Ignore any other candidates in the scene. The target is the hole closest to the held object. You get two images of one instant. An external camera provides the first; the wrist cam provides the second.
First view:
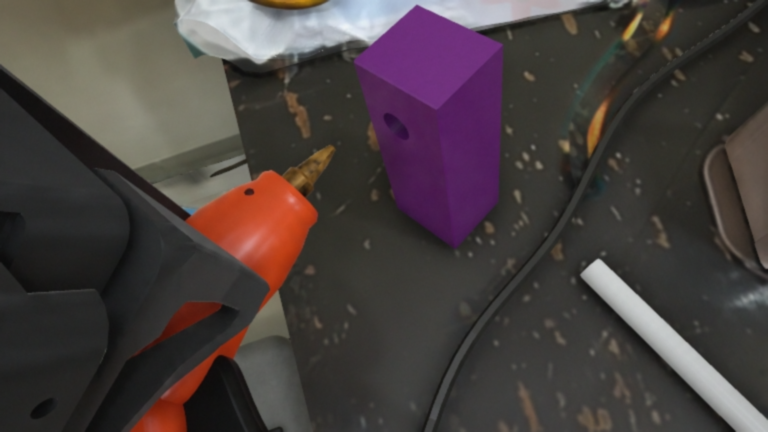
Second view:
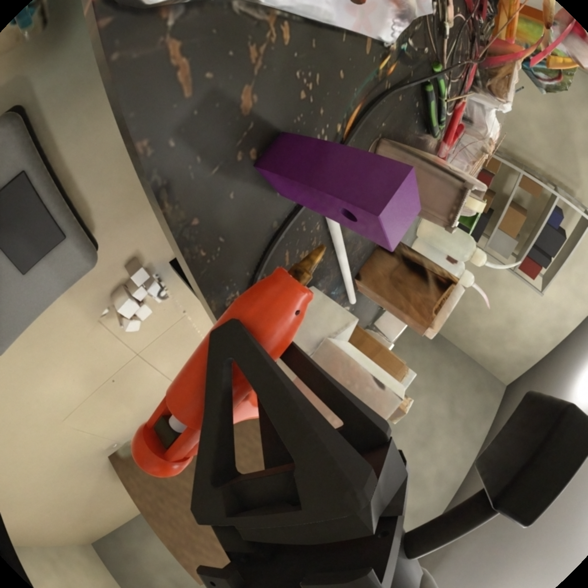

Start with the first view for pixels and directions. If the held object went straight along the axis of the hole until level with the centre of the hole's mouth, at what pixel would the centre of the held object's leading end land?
(376, 106)
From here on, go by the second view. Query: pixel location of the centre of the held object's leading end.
(324, 245)
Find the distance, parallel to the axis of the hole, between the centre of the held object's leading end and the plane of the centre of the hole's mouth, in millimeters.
20.6 mm
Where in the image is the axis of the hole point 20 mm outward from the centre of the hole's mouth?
(323, 247)
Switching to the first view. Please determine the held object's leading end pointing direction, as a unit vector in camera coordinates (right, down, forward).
[0.66, -0.72, 0.20]
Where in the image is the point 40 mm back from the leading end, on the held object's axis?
(242, 239)
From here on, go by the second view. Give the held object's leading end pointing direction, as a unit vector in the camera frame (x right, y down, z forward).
[0.64, -0.77, -0.09]
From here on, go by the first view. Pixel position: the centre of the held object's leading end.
(332, 147)
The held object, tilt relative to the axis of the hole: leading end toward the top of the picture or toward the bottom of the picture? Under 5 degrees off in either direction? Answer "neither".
neither
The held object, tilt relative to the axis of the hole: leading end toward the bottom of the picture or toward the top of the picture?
Up
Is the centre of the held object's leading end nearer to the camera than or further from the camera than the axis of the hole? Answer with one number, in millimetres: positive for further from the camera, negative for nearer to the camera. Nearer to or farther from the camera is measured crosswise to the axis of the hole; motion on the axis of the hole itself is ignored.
0.4
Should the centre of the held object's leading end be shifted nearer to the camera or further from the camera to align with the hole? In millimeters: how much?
Nearer, 0.4 mm
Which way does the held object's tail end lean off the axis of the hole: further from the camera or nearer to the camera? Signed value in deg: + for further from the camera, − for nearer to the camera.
3
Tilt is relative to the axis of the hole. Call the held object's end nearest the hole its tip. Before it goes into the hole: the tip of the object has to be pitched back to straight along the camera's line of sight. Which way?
Away from the lens
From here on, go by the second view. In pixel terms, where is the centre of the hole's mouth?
(347, 214)
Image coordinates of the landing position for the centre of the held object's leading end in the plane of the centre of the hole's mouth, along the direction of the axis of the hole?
(351, 209)
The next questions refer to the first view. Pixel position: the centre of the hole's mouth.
(396, 126)
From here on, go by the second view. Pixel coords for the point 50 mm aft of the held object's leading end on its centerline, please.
(252, 332)
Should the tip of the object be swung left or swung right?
It should be swung left.
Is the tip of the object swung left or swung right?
It's swung right.
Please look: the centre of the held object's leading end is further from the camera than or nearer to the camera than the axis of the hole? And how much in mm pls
Nearer, 9.2 mm
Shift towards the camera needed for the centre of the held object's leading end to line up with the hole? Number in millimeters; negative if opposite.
-9.2
